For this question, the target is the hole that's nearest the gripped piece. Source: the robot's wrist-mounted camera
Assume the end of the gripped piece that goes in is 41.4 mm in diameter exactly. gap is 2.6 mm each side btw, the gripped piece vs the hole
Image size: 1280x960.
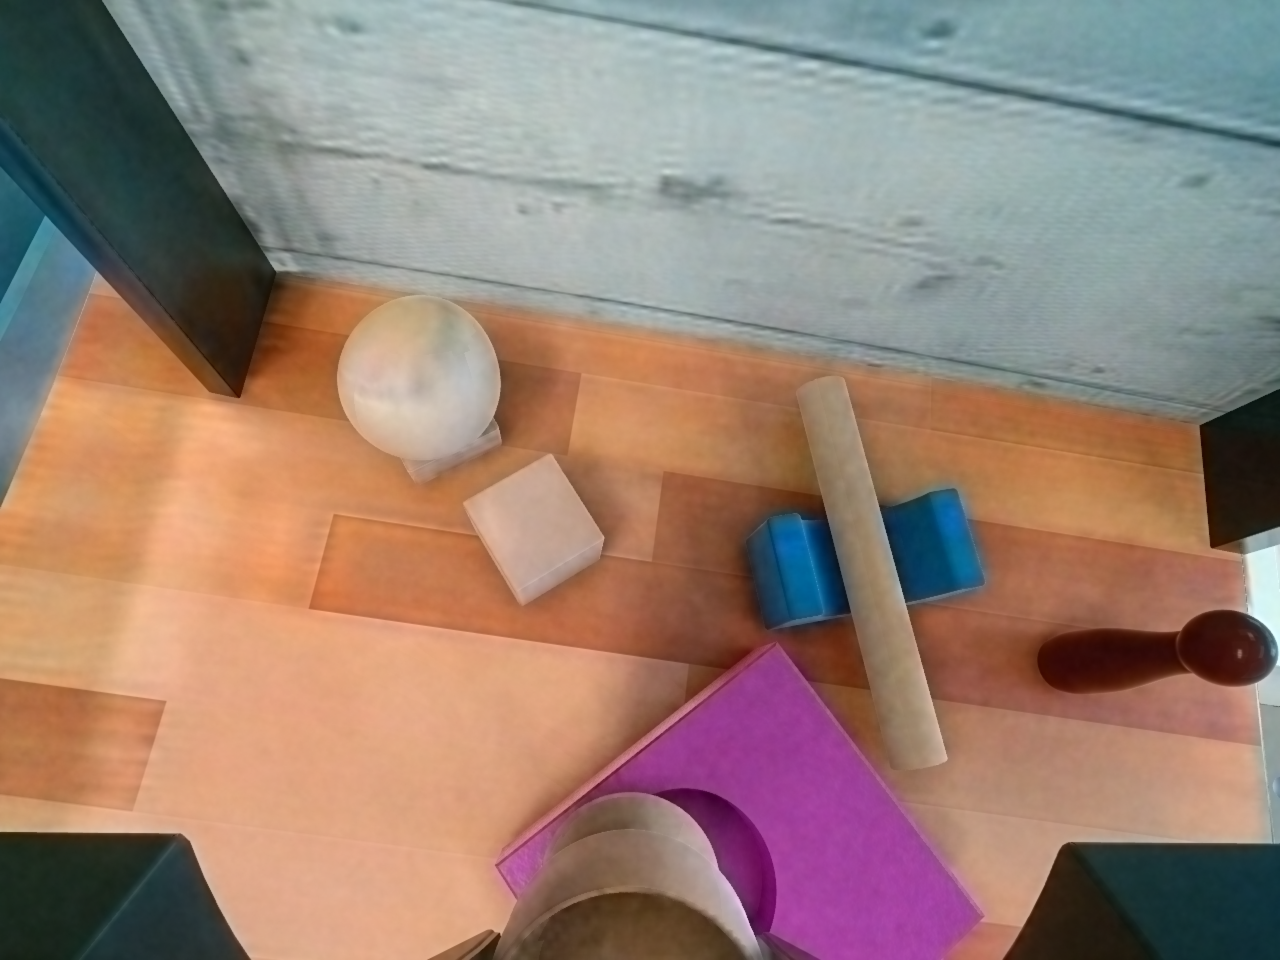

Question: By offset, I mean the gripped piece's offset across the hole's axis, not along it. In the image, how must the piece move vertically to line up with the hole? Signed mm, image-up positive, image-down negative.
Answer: -5 mm
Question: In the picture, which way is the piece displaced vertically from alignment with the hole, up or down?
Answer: Up
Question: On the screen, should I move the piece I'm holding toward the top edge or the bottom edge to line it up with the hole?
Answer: bottom
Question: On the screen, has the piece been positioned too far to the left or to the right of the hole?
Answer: It has been positioned too far to the left.
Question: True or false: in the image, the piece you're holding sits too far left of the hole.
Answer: True
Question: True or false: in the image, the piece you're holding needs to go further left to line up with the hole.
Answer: False
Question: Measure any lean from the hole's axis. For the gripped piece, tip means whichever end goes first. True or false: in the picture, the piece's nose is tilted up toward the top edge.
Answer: True
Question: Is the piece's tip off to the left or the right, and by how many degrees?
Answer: The right, 4.9°
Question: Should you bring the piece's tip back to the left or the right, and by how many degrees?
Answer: The left, 4.9°
